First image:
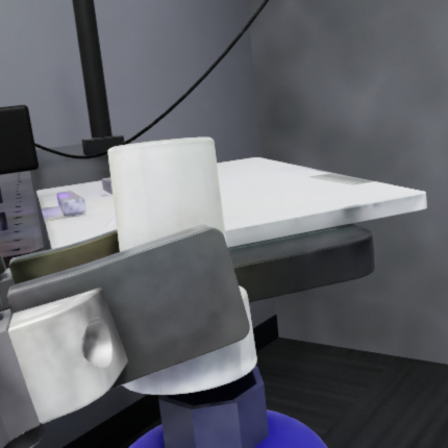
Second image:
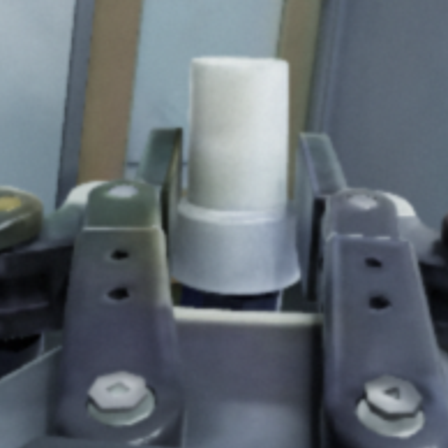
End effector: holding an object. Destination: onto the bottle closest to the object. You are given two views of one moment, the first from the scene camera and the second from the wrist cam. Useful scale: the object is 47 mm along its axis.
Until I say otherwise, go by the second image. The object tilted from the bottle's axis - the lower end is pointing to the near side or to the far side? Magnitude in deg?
Near side, 1.1°
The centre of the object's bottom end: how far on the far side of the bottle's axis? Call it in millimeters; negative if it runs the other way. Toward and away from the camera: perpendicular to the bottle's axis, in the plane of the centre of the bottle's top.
-4.2
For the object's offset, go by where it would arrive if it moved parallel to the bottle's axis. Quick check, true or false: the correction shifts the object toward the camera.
False
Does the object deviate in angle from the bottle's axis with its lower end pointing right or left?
Right
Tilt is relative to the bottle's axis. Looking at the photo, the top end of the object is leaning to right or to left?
left
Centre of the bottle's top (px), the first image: [209, 382]
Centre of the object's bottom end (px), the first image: [188, 369]
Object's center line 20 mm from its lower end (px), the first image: [177, 274]
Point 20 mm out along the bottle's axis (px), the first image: [199, 291]
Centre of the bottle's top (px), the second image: [233, 282]
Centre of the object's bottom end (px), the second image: [235, 271]
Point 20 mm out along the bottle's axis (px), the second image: [244, 196]
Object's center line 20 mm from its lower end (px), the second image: [237, 182]
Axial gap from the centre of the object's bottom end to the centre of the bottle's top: 3.9 mm
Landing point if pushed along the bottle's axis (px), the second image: [233, 288]
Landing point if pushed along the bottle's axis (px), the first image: [190, 386]
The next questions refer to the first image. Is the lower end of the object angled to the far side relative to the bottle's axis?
No
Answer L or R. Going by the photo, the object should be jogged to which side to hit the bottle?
R
